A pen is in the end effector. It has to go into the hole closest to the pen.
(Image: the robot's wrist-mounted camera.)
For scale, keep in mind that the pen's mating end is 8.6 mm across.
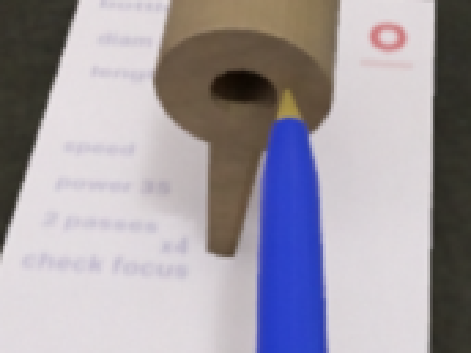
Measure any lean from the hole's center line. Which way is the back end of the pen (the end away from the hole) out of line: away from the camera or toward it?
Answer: Toward it
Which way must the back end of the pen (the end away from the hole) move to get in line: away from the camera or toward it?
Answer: Away from the camera
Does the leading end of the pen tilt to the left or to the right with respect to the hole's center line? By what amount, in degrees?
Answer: left, 4 degrees
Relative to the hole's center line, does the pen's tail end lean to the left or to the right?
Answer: right
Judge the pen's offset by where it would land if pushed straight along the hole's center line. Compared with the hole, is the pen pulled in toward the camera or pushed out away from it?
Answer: Pulled in
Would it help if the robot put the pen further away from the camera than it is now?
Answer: Yes
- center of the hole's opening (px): (243, 93)
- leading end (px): (287, 91)
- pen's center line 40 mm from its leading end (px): (289, 273)
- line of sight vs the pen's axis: 37 degrees
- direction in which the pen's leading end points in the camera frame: [-0.03, -0.66, 0.75]
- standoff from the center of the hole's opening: 0.5 mm
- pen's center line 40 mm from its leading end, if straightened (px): (265, 303)
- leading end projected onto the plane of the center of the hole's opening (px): (287, 89)
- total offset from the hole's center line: 7.5 mm
